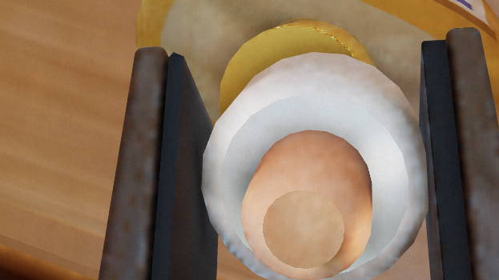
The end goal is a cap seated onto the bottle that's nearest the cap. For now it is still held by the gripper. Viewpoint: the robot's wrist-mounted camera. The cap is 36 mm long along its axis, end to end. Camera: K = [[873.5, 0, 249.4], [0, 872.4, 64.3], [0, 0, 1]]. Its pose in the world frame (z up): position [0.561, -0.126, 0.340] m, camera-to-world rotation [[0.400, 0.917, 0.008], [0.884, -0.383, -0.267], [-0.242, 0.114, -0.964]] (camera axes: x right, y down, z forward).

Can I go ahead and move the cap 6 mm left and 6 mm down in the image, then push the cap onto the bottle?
Not yet. That move goes the wrong way. Tilt the cap's tail end 6.1° left, pivoting on its leading end. Move the cap 6 mm left and 6 mm up in the image. Then guide it straight on.

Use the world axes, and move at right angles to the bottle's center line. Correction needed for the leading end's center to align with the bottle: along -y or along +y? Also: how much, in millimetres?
-y, 3 mm

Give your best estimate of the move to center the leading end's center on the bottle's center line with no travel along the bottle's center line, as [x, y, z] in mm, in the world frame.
[-8.1, -3.1, 0.0]

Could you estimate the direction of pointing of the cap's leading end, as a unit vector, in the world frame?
[-0.07, -0.08, -0.99]

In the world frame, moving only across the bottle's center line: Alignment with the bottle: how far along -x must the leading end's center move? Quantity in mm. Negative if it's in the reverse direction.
8
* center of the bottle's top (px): [292, 102]
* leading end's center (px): [321, 151]
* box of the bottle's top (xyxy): [218, 25, 369, 177]
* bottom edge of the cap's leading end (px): [320, 248]
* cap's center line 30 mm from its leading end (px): [307, 212]
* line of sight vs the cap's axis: 14.5°

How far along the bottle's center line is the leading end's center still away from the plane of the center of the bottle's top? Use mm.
Hard to tell when looking along the axis: roughly 0 to 14 mm. A look from the side would help.
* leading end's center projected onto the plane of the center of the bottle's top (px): [329, 141]
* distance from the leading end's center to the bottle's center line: 9 mm
